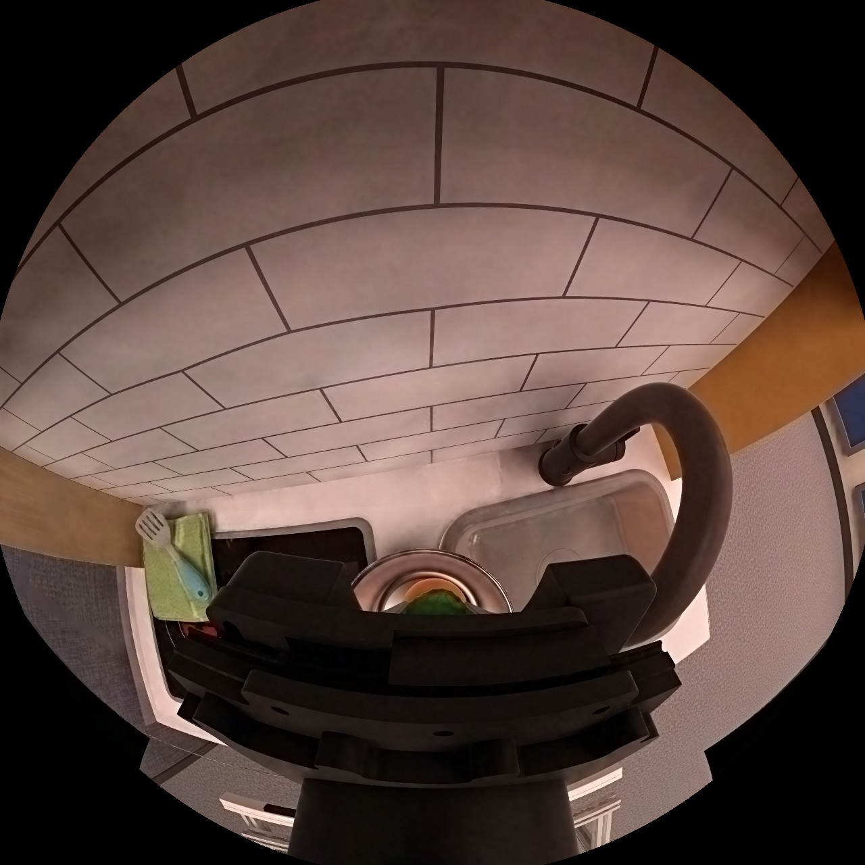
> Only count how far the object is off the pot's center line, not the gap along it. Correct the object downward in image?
Yes
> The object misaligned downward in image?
No
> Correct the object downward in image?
Yes
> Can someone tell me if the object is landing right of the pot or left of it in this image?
It's landing right of it.
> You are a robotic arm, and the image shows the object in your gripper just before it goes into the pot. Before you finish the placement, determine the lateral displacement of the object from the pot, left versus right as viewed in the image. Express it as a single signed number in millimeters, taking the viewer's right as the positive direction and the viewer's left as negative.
+5 mm
